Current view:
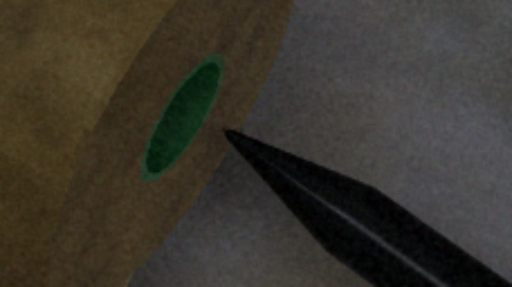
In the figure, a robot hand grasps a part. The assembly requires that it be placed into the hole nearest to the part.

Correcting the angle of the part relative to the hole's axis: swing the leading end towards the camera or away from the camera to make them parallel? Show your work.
If it were straight, the part would be seen about 75° from end-on
It's seen about 85° from end-on
Its tail end leans 85 - 75 = 10° away from the camera, so its leading end points towards the camera
So: away
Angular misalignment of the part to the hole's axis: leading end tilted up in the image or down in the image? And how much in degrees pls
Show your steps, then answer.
Leading end at (223, 129)
20 mm back along its center line: (381, 242)
If it were straight, that would be at (390, 225)
The difference has a component of 18.7 px down in the image
At about 9.83 px/mm, that's 18.7 / 9.83 = 1.9 mm
Its tail end leans asin(1.9 / 20) = 5° that way, so its leading end points up in the image
So: 5° up
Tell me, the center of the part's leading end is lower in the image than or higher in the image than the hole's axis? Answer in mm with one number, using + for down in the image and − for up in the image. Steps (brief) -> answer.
Leading end at (223, 129), hole at (183, 118)
Gap along the axis ≈ 4.6 mm
Pushed straight in, it lands at (185, 107)
Its miss has a component of 10.1 px up in the image
Scale that way ≈ 9.69 px/mm
Offset = 10.1 / 9.69 = 1.0 mm
So: -1.0
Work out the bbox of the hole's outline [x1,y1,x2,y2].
[146, 62, 219, 173]
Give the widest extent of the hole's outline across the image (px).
128
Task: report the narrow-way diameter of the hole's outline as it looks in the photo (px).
37
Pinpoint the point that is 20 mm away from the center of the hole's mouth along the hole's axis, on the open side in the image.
(348, 213)
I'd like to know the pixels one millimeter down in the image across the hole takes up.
9.7
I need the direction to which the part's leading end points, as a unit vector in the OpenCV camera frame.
[-0.81, -0.58, -0.04]
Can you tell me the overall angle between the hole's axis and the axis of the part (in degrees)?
12
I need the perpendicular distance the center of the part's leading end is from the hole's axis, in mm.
1.6
